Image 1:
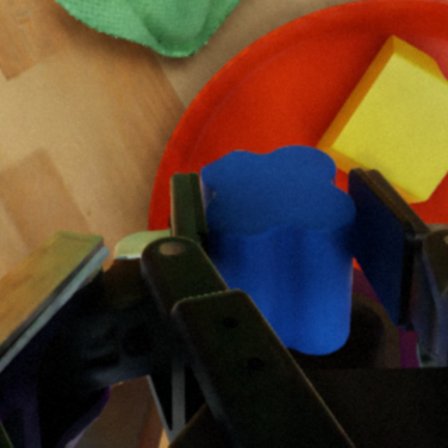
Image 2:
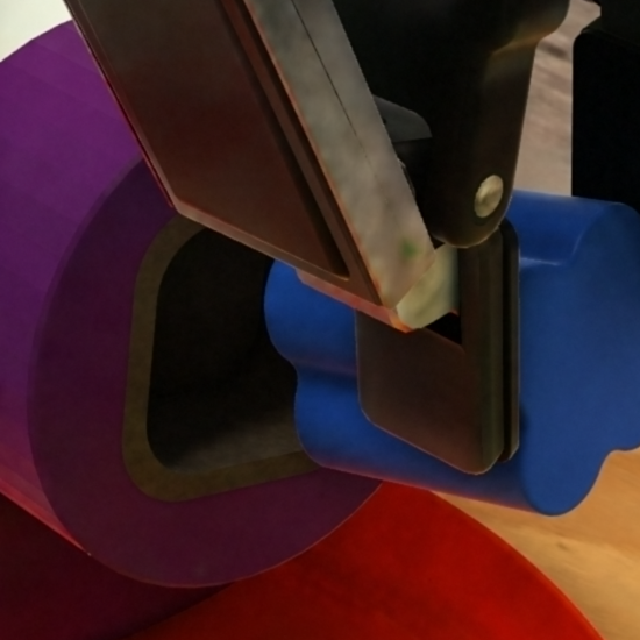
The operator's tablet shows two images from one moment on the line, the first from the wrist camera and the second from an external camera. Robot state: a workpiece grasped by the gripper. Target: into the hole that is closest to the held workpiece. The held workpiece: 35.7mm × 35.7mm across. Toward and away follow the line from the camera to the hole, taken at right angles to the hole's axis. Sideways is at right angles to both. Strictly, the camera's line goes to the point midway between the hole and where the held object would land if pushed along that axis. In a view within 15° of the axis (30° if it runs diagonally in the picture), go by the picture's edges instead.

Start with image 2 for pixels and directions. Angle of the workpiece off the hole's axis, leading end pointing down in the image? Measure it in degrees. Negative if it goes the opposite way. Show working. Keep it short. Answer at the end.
Leading end at [361, 319]
30 mm back along its center line: [531, 349]
If it were straight, that would be at [503, 397]
The difference has a component of 55.6 px up in the image
At about 7.51 px/mm, that's 55.6 / 7.51 = 7.4 mm
Its rear end leans asin(7.4 / 30) = 14° that way, so its leading end points down in the image
So: 14
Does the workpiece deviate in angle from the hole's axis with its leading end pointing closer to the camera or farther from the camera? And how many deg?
Closer, 3 degrees
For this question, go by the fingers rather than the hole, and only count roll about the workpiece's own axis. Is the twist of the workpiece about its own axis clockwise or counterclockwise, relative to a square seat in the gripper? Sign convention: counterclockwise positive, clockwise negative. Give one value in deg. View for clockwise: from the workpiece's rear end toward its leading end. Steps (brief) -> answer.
Across its leading end, its midline runs from [331, 205] to [390, 427]
Square in the fingers, that would run from [332, 205] to [389, 428]
So it's rolled about 1° counterclockwise
So: 1
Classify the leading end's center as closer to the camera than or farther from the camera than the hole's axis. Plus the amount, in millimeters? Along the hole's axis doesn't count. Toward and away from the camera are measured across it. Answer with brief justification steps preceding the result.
Image 2: leading end at [361, 319], hole at [262, 340]
Image 1: leading end at [274, 304], hole at [317, 328]
Let g be the gap along the axis, d the offset away from image 2's camera, and s the offset downward in image 2
s ≈ -9.3 mm
In image 2 it looks 10.4 mm out along the axis: 0.69 g + 0.72 d + 0.01 s = 10.4
In image 1 it looks -12.3 mm across the axis (right is positive): -0.9 d + 0.44 s = -12.3
Solving: g = 5.7 mm, d = 9.1 mm
So: Farther, 9.1 mm
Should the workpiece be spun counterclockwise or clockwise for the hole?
Clockwise
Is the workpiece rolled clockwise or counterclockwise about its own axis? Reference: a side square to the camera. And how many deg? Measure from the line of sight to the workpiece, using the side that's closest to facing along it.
Counterclockwise, 36 degrees
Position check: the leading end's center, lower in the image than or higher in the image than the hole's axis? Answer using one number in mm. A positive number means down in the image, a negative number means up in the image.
-9.3
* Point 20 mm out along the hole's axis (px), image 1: [332, 266]
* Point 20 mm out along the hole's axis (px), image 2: [352, 392]
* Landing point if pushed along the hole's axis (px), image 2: [336, 305]
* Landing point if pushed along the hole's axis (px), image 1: [271, 321]
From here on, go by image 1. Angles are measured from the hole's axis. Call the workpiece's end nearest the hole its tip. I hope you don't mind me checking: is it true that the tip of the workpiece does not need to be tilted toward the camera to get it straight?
No
